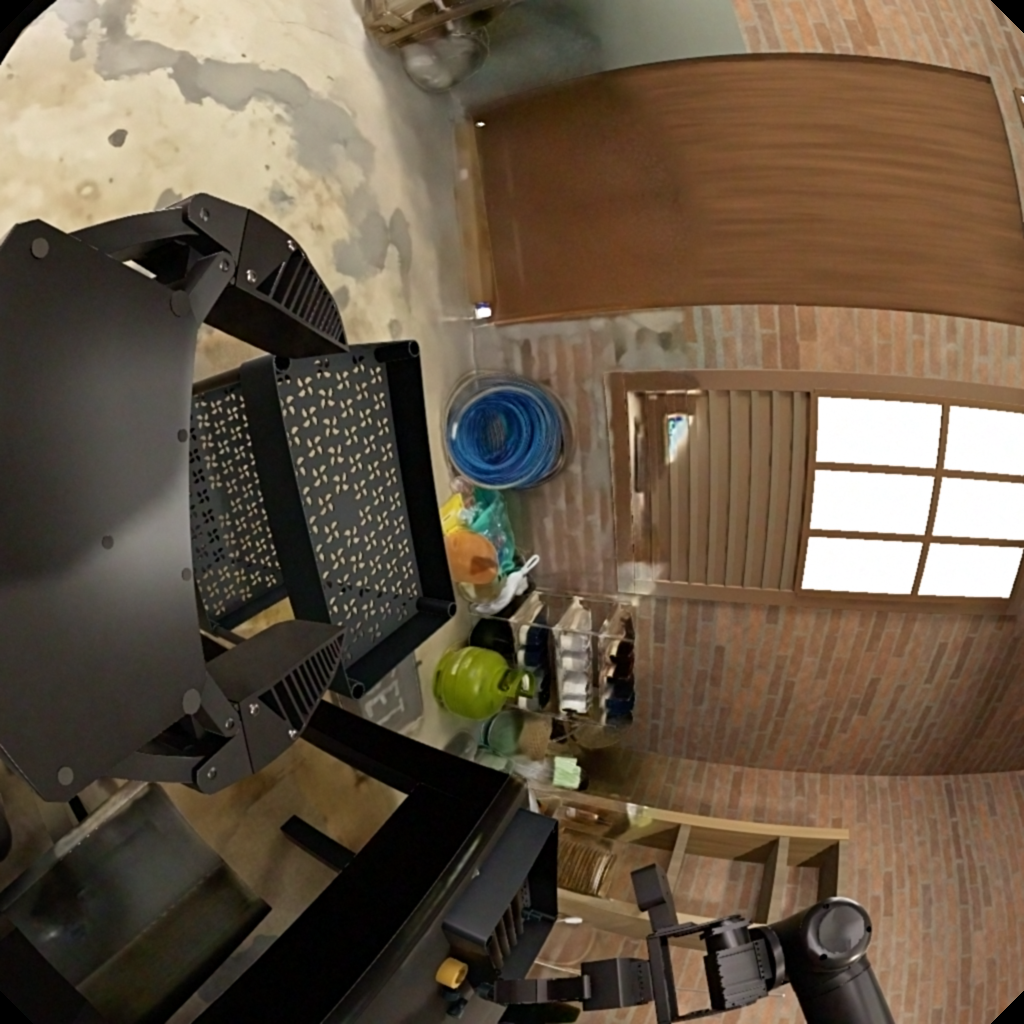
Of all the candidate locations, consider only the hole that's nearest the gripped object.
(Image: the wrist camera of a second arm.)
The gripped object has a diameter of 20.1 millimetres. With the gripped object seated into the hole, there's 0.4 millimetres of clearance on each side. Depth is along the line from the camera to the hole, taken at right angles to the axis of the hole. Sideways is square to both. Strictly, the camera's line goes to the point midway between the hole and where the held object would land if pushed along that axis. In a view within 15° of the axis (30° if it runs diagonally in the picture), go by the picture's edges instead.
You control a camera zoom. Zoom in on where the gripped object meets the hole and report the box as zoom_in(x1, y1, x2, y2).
zoom_in(410, 924, 510, 1024)
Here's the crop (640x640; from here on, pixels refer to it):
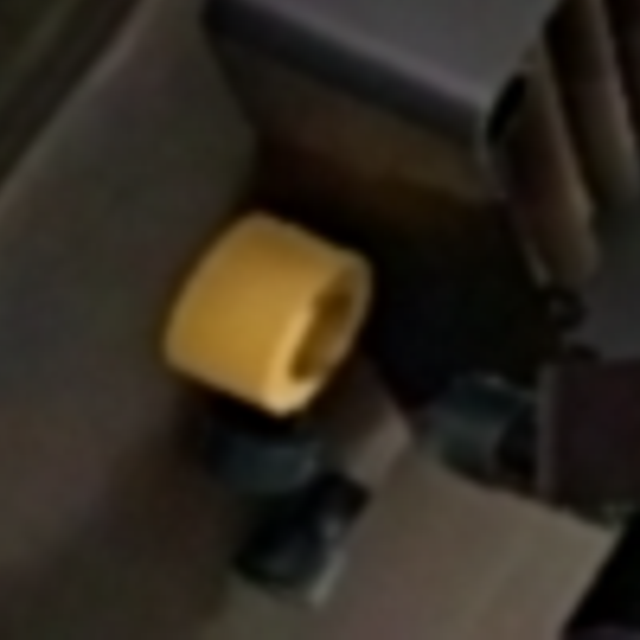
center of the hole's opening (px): [321, 337]
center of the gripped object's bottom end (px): [453, 419]
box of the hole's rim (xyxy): [289, 291, 352, 383]
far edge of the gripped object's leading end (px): [477, 429]
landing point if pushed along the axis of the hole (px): [298, 351]
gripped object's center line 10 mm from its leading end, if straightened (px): [505, 441]
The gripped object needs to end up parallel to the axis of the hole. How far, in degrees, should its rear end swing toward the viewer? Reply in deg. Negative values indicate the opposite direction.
-12.3
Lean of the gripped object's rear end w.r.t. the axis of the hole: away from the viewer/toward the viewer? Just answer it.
toward
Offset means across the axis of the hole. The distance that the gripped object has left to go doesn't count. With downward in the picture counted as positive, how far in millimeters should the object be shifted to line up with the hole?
-4 mm
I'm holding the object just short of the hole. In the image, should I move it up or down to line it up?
up
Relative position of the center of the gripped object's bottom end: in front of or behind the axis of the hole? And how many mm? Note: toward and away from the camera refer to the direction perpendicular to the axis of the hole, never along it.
Unclear from this view: probably between 11 mm in front and 5 mm behind. I'd look again from closer, or from another side.
